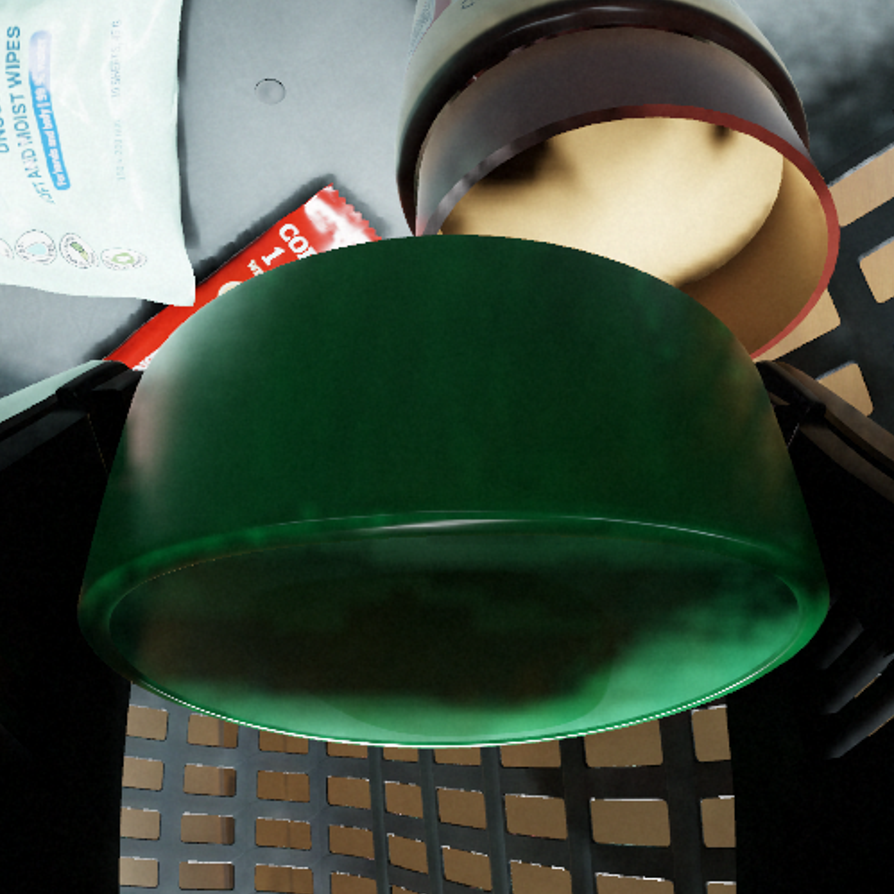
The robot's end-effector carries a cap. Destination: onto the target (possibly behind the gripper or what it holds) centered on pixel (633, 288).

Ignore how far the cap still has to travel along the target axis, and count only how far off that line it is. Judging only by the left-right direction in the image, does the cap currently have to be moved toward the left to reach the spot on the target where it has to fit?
No
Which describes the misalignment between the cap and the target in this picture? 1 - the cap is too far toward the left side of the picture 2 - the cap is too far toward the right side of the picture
1
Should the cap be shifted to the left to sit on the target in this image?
No
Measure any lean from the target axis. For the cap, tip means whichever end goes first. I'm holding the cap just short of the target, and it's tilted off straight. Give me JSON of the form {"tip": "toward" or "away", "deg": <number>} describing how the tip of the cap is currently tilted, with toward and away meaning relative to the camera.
{"tip": "away", "deg": 9}
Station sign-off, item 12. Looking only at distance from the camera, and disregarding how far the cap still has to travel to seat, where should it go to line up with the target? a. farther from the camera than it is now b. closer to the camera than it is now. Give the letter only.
a
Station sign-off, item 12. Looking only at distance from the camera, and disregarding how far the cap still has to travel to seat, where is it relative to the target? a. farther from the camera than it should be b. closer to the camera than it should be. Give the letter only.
b
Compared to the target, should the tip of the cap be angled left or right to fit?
Right.
